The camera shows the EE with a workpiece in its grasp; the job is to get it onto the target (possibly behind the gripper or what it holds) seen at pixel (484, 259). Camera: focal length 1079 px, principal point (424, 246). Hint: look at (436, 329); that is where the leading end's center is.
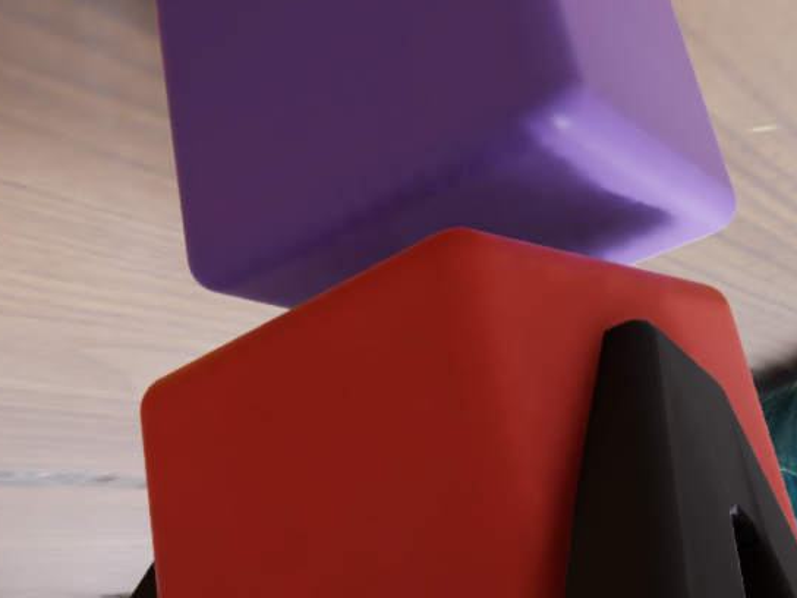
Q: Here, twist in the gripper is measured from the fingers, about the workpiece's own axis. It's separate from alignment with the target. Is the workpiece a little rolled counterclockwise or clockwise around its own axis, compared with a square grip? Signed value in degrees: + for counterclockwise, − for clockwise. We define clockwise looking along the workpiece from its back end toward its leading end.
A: 7

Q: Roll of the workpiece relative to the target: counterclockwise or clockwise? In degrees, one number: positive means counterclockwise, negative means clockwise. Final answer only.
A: 9

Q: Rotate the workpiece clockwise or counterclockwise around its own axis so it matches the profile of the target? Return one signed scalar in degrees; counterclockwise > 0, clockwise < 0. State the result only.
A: -9

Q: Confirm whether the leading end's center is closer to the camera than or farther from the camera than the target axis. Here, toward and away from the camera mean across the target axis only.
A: closer

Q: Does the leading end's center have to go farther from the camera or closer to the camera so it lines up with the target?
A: farther
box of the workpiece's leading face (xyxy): [129, 210, 726, 399]
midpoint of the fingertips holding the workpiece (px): (445, 424)
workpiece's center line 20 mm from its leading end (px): (479, 544)
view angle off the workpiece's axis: 74°
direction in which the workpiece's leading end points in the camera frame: [-0.19, -0.92, 0.35]
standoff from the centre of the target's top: 6.3 mm
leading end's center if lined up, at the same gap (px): (498, 319)
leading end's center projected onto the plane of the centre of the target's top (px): (423, 268)
